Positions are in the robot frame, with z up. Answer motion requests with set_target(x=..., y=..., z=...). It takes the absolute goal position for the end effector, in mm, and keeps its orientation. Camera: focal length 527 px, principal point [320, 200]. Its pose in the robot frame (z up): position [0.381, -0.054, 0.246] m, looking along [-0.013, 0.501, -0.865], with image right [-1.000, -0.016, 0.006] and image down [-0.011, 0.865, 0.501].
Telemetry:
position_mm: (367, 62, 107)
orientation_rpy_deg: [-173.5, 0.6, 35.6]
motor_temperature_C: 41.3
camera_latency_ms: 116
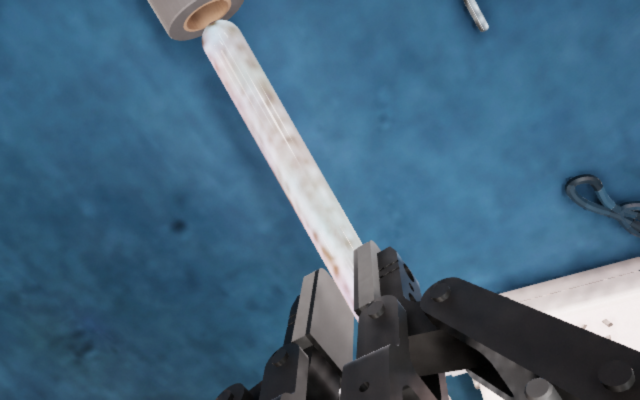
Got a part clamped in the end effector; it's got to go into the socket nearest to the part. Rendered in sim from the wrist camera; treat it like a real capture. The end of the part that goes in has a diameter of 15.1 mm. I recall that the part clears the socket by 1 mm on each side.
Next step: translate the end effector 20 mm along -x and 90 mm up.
set_target(x=347, y=62, z=197)

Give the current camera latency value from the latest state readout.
116 ms
